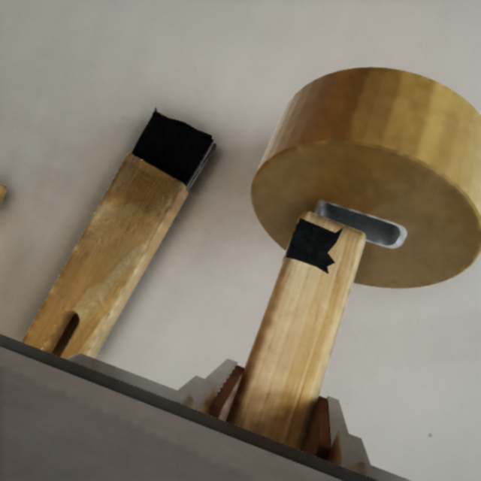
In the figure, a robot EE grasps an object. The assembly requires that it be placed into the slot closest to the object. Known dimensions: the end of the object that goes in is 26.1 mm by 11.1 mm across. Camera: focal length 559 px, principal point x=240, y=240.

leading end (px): x=333, y=225
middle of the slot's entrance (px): x=358, y=225
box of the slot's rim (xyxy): [319, 202, 400, 245]
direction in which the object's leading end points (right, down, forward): [0.34, -0.85, 0.40]
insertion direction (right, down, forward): [0.34, -0.80, 0.50]
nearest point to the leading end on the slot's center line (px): x=357, y=231
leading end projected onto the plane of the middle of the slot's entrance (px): x=334, y=220
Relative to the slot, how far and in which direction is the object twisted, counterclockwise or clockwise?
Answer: It's twisted 7° clockwise.
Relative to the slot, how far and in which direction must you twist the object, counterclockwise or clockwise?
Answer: Twist it 7° counterclockwise.
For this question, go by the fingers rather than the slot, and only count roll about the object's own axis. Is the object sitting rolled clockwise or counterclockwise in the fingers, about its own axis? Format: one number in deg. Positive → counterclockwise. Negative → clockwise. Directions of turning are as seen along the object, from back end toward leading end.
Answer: -6
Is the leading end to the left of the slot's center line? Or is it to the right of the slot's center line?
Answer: left
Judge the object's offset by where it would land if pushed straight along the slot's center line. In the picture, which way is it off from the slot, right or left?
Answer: left
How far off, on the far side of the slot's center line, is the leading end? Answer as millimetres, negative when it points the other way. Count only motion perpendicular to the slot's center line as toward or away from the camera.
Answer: +1.2
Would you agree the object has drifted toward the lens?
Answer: No
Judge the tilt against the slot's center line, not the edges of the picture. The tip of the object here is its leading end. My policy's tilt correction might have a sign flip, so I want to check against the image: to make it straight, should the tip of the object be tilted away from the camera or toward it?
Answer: The tip should be tilted away from the camera.
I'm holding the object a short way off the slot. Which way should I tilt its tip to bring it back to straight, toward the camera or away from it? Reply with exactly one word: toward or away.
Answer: away
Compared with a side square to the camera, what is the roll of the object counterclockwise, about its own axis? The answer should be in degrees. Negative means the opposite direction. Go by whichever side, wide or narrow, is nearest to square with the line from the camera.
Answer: -7
